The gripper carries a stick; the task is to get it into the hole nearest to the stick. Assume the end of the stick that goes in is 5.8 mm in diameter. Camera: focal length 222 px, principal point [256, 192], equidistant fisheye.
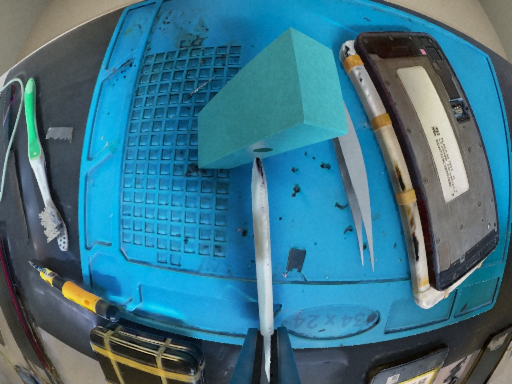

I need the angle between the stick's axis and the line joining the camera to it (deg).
87 deg
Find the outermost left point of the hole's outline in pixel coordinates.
[252, 150]
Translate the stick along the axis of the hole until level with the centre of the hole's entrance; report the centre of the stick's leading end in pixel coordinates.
[257, 155]
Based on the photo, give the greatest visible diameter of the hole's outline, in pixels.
20 px
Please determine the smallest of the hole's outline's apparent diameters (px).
4 px
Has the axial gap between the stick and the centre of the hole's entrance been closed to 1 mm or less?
Yes
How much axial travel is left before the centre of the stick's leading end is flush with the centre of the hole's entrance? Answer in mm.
0.7 mm
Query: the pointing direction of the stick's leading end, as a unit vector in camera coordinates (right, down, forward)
[-0.06, -0.99, -0.10]
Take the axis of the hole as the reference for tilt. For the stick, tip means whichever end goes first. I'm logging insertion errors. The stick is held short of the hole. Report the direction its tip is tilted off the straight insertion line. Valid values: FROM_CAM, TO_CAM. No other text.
TO_CAM
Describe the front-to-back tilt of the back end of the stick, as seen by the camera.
Leaning away from the camera
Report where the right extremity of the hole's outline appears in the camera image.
[273, 149]
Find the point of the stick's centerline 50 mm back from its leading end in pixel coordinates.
[264, 282]
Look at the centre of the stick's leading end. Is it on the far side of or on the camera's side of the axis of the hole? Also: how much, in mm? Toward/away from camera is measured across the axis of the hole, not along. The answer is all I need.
Far side, 9.1 mm
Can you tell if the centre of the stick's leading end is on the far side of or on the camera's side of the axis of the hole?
Far side
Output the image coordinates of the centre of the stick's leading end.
[257, 157]
